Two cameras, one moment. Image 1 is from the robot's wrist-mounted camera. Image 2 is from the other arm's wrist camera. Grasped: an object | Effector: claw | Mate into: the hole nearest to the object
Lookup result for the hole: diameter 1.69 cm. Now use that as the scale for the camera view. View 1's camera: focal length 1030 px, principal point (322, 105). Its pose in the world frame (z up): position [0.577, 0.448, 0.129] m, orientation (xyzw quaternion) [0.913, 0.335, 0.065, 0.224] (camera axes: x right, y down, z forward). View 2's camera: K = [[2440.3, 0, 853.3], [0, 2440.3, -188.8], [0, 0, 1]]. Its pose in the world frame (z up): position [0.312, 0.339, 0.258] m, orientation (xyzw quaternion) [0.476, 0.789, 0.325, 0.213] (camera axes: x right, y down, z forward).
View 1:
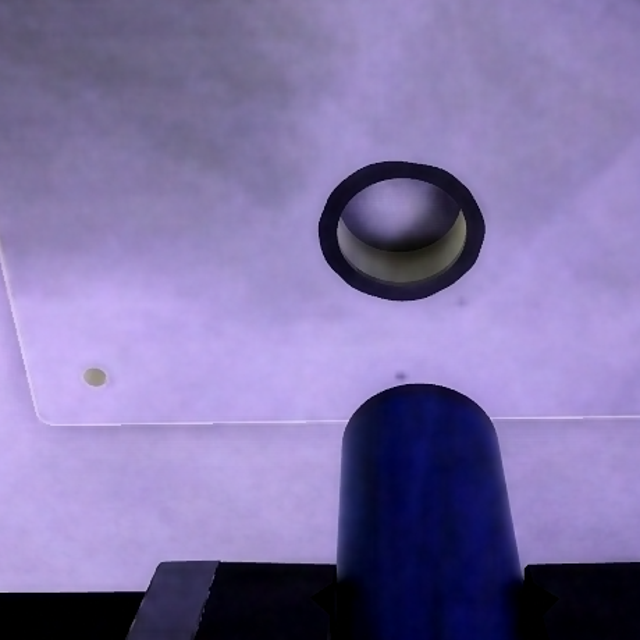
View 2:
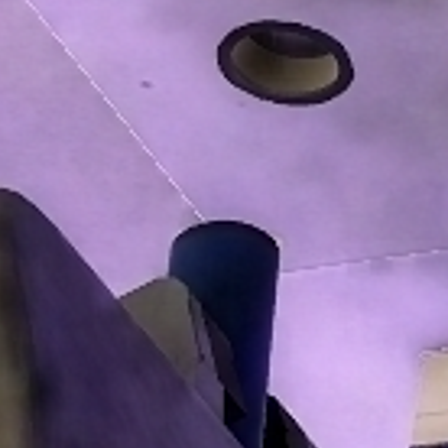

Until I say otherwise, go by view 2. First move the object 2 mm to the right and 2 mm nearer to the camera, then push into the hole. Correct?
Not yet. Tilt the object's tail end 6° to the left and 5° further from the camera, pivoting on its leading end. Then make that move, and guide it straight in.
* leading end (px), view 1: (419, 447)
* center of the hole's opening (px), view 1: (401, 233)
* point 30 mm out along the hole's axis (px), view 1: (411, 392)
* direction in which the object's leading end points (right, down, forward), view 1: [0.05, -0.33, 0.94]
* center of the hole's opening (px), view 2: (285, 64)
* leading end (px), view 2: (225, 251)
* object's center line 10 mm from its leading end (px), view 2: (219, 305)
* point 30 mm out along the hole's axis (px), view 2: (248, 219)
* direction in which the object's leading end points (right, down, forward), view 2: [-0.09, -0.68, 0.73]
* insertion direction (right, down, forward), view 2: [0.03, -0.72, 0.70]
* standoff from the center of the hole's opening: 35 mm
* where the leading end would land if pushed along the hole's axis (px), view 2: (270, 69)
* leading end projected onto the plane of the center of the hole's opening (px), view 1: (406, 252)

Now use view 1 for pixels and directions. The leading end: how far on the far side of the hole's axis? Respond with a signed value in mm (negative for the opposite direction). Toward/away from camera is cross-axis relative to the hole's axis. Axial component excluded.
3

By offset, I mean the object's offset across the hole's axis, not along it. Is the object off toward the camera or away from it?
away
